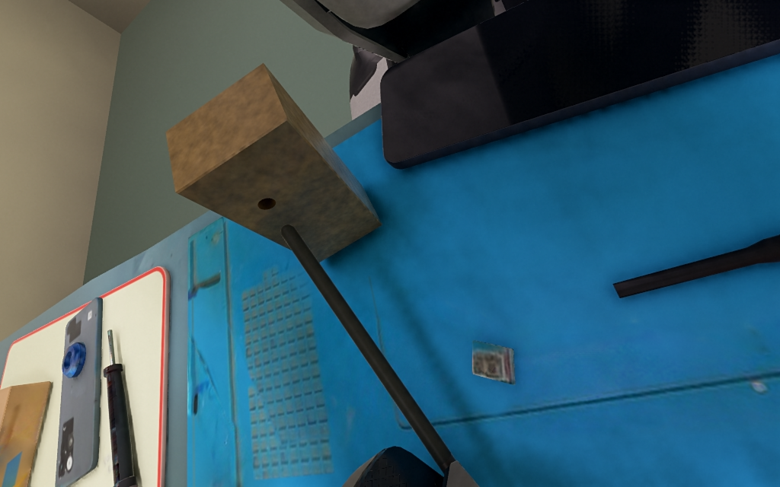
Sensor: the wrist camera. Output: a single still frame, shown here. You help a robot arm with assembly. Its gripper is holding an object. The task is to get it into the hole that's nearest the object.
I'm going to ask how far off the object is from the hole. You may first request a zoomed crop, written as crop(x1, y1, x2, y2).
crop(240, 180, 340, 280)
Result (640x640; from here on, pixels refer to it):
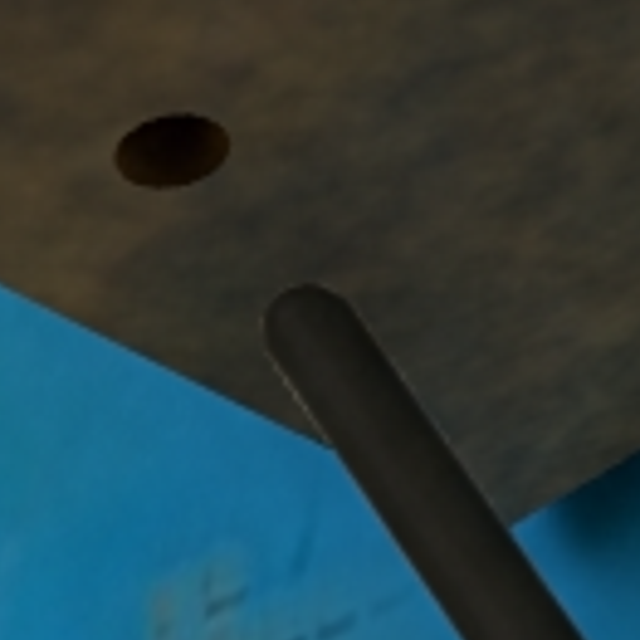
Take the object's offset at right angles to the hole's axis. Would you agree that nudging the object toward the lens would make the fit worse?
No
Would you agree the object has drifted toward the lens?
No
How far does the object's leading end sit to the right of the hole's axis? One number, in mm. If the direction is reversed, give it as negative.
3.9
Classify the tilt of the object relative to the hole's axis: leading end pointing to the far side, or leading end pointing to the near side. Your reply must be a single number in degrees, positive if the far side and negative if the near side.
-9
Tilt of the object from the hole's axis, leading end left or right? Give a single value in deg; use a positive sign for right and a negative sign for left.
-14
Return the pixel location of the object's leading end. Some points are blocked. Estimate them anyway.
[286, 294]
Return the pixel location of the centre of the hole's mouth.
[172, 152]
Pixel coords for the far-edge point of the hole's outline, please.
[185, 185]
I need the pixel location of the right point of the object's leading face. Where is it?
[322, 275]
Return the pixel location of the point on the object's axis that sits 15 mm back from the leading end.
[407, 470]
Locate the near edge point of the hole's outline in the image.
[160, 116]
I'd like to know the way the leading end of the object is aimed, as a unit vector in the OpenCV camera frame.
[-0.60, -0.78, 0.21]
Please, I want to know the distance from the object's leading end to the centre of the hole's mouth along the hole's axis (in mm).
8.7
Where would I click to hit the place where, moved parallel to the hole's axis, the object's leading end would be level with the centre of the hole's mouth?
[252, 194]
